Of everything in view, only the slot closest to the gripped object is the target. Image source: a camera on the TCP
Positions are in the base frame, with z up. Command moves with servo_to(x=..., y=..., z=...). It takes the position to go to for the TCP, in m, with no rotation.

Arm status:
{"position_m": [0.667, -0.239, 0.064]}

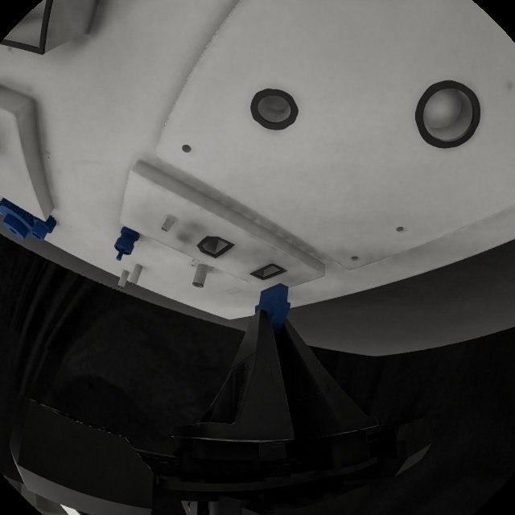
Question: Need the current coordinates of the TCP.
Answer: [0.667, -0.239, 0.064]
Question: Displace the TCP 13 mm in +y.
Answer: servo_to(x=0.667, y=-0.226, z=0.064)
